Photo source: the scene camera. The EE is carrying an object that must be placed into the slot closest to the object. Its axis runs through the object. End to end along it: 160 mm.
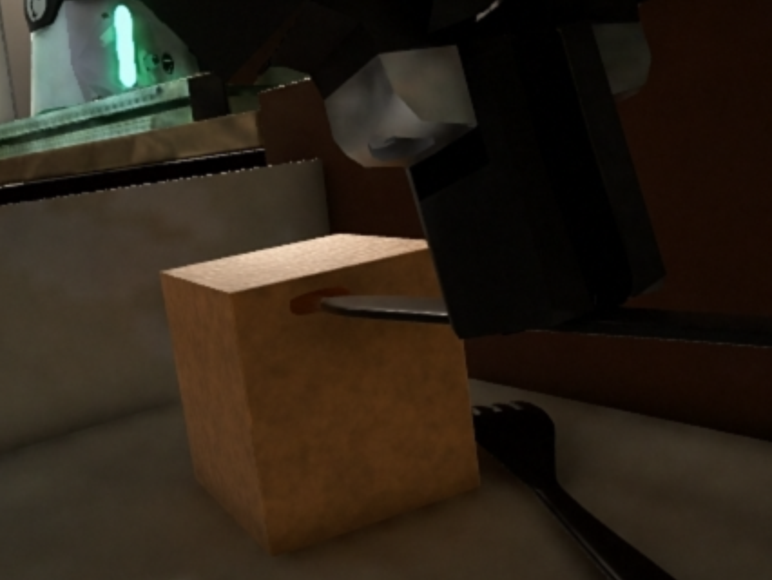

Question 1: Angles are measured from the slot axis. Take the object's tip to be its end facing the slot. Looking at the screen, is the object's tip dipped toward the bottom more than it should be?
Yes
